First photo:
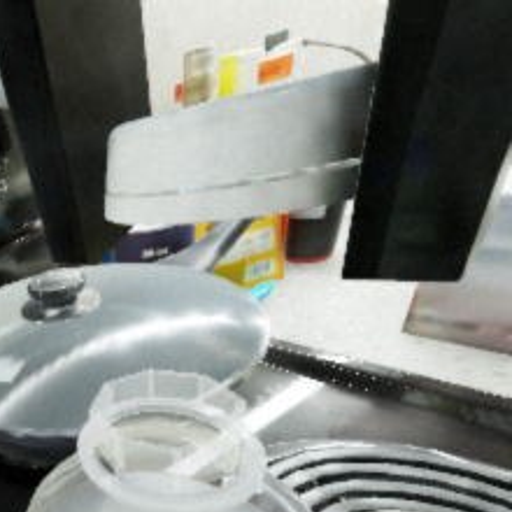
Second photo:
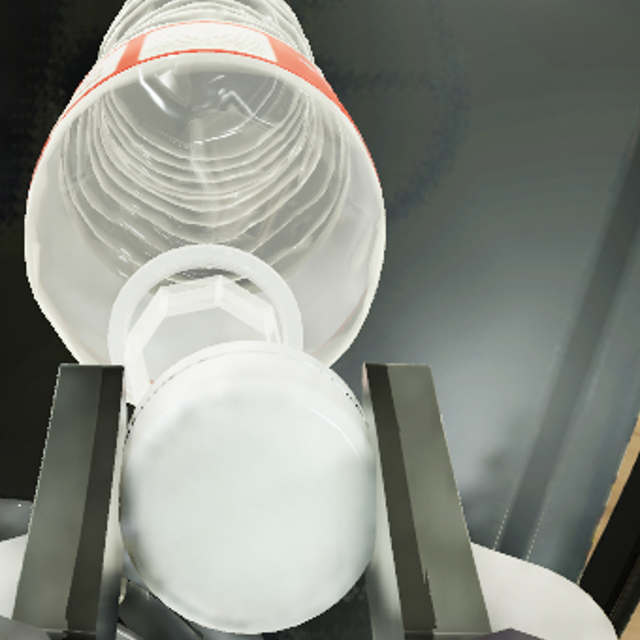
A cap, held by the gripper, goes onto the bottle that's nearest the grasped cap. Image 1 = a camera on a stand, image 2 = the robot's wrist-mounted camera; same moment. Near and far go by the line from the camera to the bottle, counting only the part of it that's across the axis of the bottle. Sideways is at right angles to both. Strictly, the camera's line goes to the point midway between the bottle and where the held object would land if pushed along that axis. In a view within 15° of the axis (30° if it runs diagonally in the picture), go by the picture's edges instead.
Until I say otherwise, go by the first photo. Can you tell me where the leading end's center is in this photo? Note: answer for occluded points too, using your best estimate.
(227, 201)

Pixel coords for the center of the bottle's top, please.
(163, 405)

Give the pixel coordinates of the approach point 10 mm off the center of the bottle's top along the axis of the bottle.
(162, 357)

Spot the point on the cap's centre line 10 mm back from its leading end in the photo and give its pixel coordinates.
(238, 110)

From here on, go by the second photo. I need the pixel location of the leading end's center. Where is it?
(247, 461)

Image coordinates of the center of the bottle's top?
(206, 373)

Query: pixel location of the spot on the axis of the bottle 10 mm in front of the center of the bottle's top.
(205, 411)

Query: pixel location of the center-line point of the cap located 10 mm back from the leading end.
(248, 502)

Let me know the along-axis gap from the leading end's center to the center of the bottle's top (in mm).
31.5 mm

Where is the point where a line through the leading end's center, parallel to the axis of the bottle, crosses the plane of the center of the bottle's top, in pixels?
(242, 333)

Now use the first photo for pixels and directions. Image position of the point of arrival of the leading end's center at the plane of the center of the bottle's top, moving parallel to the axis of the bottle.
(212, 394)

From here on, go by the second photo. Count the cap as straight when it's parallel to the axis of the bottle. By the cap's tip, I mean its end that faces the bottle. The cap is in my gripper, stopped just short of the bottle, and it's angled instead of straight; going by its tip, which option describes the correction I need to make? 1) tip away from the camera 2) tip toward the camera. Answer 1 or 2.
2

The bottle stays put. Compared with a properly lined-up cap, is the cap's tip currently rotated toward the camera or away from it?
The tip is rotated 8° away from the camera.

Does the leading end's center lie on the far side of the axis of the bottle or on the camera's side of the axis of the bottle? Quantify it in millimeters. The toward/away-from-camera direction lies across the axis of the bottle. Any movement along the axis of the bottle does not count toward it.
camera's side, 6.0 mm

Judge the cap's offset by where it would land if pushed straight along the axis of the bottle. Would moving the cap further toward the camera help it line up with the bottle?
No

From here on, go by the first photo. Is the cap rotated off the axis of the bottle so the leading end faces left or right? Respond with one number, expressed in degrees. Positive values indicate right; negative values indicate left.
-2
